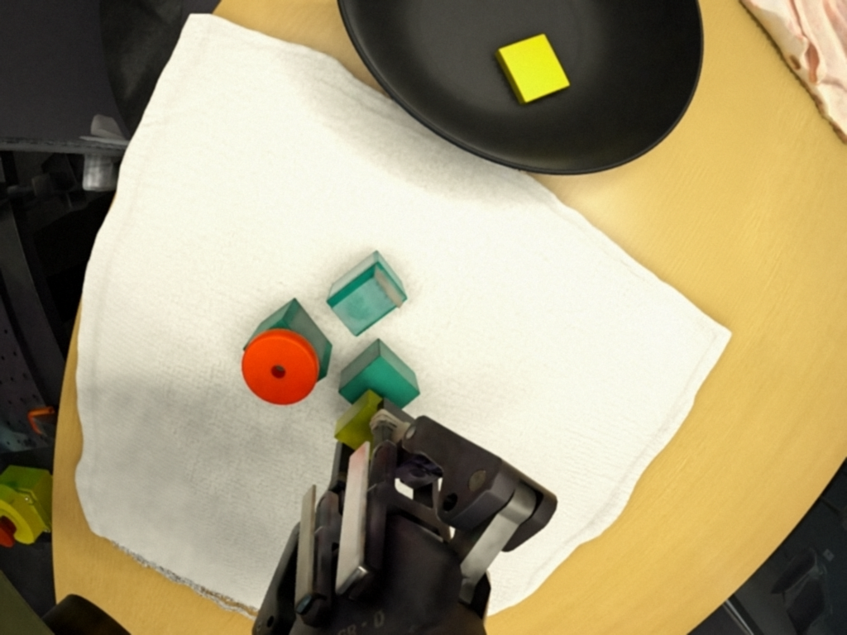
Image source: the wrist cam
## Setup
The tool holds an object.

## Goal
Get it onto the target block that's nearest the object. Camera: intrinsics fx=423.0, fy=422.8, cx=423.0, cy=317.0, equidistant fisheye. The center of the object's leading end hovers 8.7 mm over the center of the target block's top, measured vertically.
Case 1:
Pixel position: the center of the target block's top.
x=379, y=393
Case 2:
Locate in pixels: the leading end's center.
x=374, y=421
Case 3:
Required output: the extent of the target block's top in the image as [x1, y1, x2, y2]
[336, 354, 421, 429]
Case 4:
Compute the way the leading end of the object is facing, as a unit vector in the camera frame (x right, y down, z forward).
[-0.08, -0.35, 0.93]
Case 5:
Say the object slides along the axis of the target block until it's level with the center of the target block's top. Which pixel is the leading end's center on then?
x=373, y=412
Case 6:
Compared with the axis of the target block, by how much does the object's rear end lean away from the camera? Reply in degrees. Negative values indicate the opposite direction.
+2.1
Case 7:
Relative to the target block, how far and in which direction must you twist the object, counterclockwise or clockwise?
Twist it 5.0° clockwise.
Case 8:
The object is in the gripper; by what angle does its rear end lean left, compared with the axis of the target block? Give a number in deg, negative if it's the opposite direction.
+2.9
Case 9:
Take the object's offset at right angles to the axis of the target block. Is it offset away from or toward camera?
Away
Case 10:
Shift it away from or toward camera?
Toward
